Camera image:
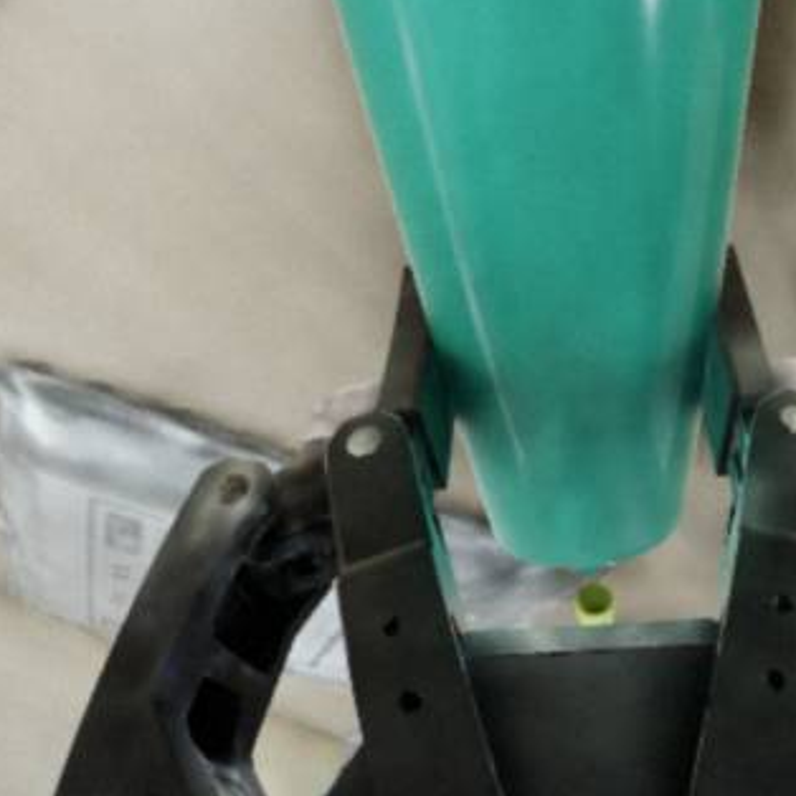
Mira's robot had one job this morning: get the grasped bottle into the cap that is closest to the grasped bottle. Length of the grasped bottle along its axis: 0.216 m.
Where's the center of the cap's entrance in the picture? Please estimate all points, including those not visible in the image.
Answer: (594,599)
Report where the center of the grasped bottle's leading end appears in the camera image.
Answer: (589,561)
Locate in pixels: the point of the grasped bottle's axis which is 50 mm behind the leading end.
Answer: (582,463)
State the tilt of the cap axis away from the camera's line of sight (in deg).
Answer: 28 degrees
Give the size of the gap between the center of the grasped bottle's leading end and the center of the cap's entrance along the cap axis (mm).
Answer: 14.6 mm
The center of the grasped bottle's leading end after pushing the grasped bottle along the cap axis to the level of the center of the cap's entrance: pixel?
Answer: (592,587)
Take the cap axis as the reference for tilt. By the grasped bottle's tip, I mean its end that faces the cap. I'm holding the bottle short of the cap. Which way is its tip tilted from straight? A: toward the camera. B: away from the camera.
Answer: B
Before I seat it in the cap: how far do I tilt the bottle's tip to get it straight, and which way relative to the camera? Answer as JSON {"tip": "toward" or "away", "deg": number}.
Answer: {"tip": "toward", "deg": 6}
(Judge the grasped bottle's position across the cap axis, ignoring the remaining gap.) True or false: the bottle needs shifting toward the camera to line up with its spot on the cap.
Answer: True
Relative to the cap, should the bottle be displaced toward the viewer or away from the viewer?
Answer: Toward the viewer
